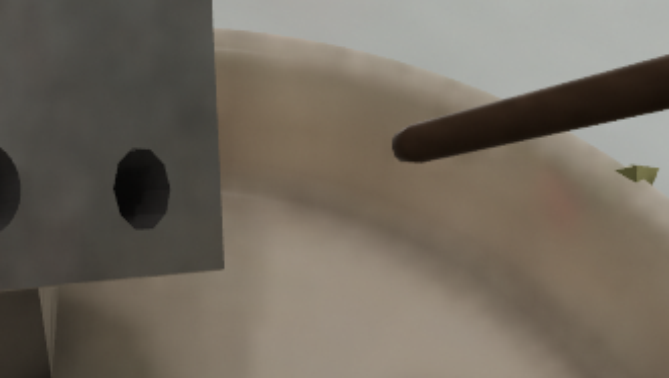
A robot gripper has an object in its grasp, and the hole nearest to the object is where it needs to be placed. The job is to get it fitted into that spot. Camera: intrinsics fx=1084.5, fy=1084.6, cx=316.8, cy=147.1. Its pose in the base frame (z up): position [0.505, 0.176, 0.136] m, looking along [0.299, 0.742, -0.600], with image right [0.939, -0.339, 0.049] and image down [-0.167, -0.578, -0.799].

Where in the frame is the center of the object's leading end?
(400, 147)
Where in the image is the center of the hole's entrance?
(142, 188)
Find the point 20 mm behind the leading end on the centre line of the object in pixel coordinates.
(577, 104)
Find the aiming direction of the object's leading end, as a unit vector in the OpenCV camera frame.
[-0.78, 0.20, 0.59]
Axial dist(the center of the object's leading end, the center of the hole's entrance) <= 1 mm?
no
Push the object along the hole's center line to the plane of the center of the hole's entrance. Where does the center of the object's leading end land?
(165, 170)
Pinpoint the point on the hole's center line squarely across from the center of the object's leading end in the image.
(381, 168)
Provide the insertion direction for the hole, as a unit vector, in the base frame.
[-0.63, 0.64, -0.44]
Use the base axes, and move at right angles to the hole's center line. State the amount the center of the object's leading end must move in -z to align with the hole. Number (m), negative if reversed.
-0.0004
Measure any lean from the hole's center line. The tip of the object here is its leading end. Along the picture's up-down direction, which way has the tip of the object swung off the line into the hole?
Downward
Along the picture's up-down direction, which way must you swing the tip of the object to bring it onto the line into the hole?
Upward
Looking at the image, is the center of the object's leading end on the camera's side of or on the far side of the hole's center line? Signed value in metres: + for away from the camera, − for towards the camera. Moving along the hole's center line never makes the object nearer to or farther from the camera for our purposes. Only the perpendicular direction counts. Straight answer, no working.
+0.0043
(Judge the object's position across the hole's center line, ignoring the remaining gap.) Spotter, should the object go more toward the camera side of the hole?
Yes
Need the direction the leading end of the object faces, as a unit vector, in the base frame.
[-0.59, 0.58, -0.55]
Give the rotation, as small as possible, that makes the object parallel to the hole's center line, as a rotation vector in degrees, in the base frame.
[6, 5, -1]
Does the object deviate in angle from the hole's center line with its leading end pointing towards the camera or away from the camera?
away
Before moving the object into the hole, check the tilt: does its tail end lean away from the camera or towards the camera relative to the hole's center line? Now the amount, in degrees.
towards, 3°
